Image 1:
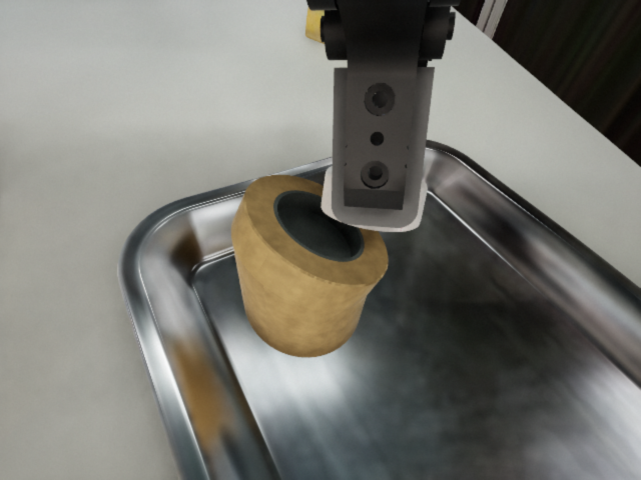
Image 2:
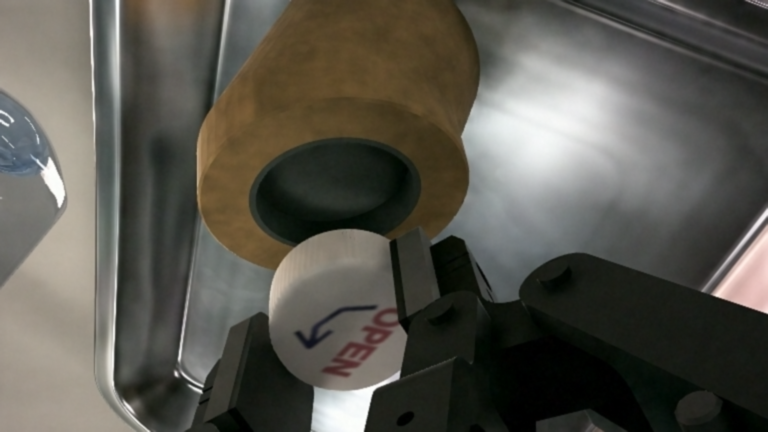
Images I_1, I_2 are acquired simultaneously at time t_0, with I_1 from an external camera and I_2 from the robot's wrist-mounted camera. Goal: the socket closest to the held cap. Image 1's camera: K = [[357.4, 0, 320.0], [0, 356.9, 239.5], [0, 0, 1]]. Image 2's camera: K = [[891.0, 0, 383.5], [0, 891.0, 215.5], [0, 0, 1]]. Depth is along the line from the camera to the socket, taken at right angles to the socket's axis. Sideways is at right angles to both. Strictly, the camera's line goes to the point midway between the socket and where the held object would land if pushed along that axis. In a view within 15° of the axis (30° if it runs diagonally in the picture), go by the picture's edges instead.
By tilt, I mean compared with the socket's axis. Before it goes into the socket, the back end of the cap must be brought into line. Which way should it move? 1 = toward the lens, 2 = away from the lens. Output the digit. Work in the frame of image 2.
2

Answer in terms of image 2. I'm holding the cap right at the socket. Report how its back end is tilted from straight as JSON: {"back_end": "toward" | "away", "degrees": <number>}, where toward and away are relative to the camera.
{"back_end": "toward", "degrees": 25}

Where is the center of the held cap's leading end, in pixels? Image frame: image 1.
(370,212)

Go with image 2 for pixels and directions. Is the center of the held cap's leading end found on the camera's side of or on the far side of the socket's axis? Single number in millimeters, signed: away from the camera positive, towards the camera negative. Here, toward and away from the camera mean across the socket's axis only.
13

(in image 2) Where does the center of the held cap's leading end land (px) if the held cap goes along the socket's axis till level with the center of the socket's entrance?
(337,235)

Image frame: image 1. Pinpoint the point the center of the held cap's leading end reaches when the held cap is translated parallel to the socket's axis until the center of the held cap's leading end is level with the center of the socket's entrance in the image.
(345,248)

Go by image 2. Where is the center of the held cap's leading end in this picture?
(345,296)

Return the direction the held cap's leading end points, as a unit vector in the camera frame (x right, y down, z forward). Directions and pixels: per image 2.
[-0.09, -0.45, 0.89]

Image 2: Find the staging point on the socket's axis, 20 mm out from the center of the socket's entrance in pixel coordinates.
(346,276)

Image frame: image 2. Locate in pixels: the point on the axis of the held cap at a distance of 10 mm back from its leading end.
(348,323)

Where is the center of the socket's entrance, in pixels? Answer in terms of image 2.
(336,198)

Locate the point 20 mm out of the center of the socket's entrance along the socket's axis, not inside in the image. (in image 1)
(349,179)

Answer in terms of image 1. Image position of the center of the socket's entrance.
(321,223)

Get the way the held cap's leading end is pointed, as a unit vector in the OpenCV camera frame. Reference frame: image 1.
[-0.12, 0.92, 0.38]

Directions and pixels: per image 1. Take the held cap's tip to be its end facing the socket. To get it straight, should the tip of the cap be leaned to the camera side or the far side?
Lean it 8° to the far side.
